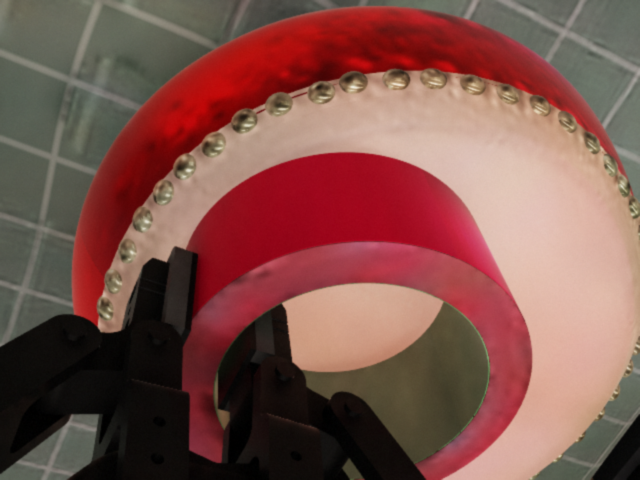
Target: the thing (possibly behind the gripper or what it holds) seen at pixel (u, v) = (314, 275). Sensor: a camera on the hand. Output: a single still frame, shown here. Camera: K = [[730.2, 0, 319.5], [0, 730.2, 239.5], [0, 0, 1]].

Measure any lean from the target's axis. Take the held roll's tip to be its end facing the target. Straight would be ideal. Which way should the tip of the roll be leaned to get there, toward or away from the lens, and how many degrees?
Away from the lens, 7°

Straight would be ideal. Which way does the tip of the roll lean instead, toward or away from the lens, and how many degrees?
Toward the lens, 7°

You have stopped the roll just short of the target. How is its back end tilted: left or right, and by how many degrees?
Left, 4°

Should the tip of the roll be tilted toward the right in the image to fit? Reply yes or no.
no

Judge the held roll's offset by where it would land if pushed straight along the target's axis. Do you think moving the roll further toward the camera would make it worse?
No

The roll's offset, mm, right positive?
6 mm
